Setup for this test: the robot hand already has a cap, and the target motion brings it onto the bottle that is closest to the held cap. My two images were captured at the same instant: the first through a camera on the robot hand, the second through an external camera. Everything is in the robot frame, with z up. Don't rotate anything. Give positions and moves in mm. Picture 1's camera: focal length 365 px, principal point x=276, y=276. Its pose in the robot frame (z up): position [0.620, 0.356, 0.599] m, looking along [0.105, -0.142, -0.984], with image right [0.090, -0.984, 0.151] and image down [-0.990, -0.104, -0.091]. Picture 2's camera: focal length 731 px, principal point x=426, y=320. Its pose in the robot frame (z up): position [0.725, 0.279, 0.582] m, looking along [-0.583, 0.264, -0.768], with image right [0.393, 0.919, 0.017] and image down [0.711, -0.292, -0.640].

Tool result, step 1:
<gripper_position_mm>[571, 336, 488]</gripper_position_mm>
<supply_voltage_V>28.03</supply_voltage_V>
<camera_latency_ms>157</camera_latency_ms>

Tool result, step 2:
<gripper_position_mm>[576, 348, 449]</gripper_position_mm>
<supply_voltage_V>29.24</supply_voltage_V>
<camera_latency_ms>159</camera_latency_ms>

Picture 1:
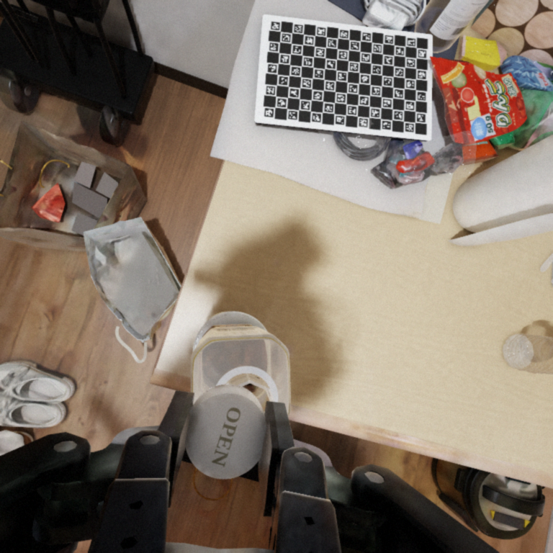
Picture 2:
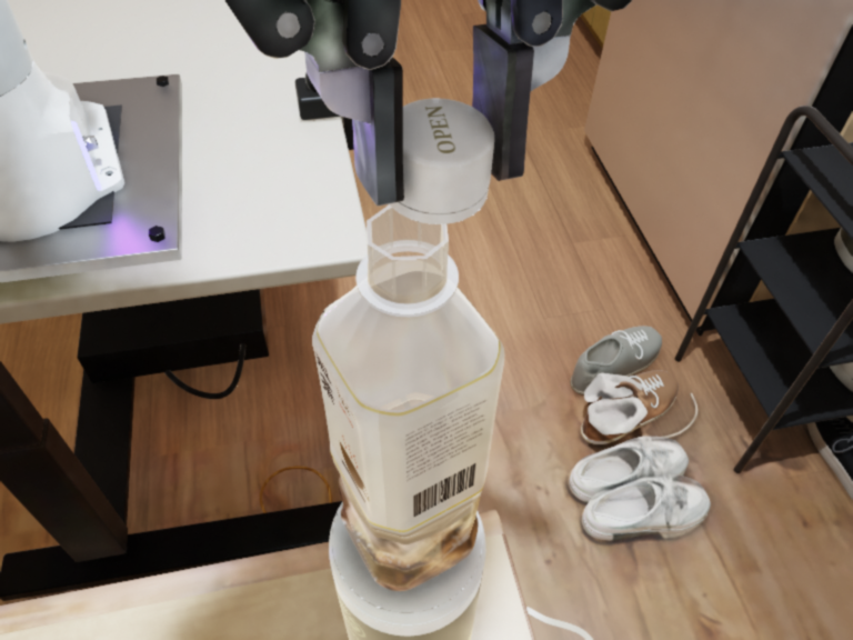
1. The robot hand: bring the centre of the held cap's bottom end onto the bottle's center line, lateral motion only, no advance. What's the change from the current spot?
[3, -10, 0]
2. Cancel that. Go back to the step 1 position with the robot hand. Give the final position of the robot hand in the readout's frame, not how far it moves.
[571, 336, 488]
